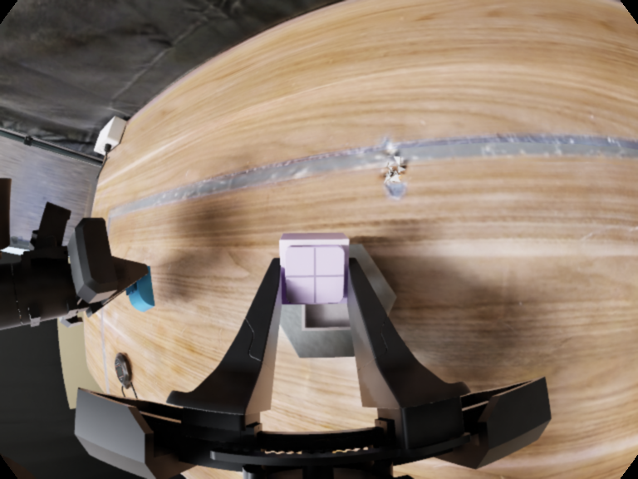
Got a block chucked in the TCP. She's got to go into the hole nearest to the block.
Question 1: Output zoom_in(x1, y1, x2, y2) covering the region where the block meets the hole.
zoom_in(190, 190, 390, 390)
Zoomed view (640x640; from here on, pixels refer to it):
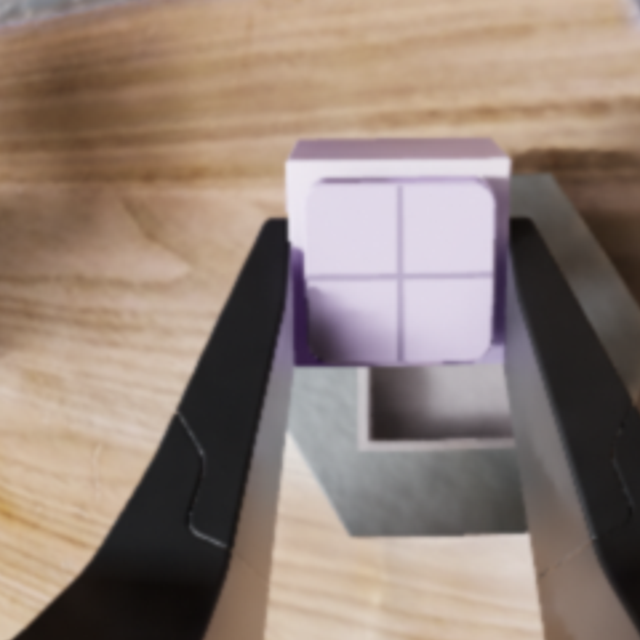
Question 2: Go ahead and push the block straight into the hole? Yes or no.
No. Tilt the block's back end 4° to the left and 29° toward the top of the picture, pivoting on its leading end. Move the block 11 mm to the right and 18 mm toward the bottom of the picture. Then guide it straight in.
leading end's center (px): x=395, y=232
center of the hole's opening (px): x=455, y=352
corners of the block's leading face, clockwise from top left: x=296, y=139, x=491, y=137, x=487, y=318, x=303, y=321
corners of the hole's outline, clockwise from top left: x=366, y=267, x=539, y=263, x=546, y=436, x=367, y=441
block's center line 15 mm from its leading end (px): x=398, y=258
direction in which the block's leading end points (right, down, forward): [-0.05, -0.18, 0.98]
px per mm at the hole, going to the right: 5.2
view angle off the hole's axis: 5°
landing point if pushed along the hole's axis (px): x=399, y=264
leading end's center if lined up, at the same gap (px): x=461, y=337
